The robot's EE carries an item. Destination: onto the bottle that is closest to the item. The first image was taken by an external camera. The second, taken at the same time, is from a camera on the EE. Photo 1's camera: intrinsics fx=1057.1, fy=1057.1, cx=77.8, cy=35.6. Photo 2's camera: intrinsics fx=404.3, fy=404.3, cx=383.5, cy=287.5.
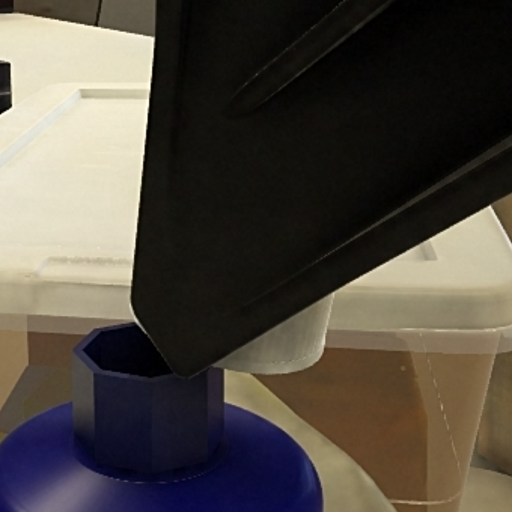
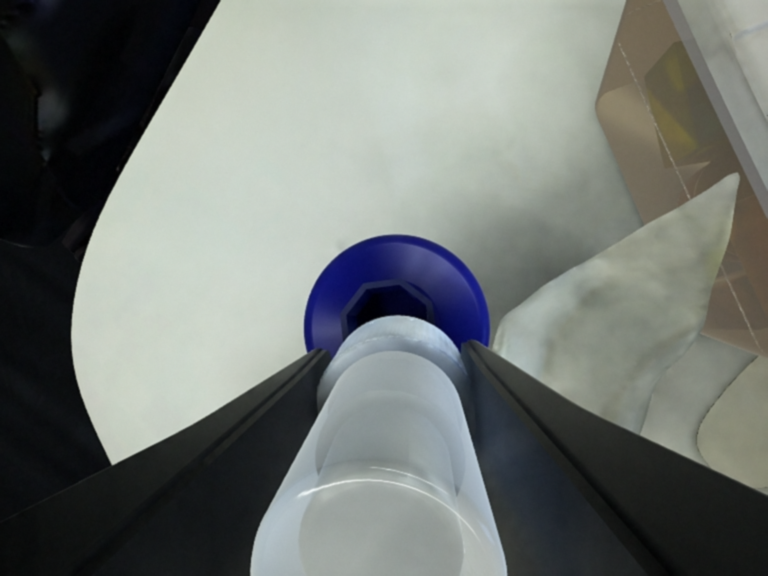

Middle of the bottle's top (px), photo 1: [147, 349]
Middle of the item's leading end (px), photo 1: [225, 324]
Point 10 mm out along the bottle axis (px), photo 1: [146, 283]
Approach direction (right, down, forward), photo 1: [0.02, 0.99, 0.11]
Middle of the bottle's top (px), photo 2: [387, 326]
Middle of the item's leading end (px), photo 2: [398, 382]
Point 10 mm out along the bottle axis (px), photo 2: [383, 327]
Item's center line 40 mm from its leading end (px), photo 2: [384, 509]
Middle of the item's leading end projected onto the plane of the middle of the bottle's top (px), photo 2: [399, 378]
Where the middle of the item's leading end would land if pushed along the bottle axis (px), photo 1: [225, 357]
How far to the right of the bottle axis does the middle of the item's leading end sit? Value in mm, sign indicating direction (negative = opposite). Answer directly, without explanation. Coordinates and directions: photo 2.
2.6
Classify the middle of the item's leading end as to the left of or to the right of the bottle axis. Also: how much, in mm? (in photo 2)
Right, 2.6 mm
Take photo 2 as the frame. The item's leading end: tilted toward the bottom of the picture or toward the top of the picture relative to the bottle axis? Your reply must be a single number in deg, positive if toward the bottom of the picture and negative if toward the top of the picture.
-11
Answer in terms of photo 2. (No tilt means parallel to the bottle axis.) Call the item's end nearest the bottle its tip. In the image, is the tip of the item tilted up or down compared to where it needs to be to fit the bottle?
up
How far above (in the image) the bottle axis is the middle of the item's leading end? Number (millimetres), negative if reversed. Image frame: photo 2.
-11.2
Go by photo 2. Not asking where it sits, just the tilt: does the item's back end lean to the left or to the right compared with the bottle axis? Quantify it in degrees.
Right, 2°
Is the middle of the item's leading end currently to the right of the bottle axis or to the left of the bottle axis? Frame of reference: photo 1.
Right
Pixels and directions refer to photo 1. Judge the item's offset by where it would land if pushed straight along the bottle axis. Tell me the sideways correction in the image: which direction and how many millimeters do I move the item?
Left, 11.3 mm
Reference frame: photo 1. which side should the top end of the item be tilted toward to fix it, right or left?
left
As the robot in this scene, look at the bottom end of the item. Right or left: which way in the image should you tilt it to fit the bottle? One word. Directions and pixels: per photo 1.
right
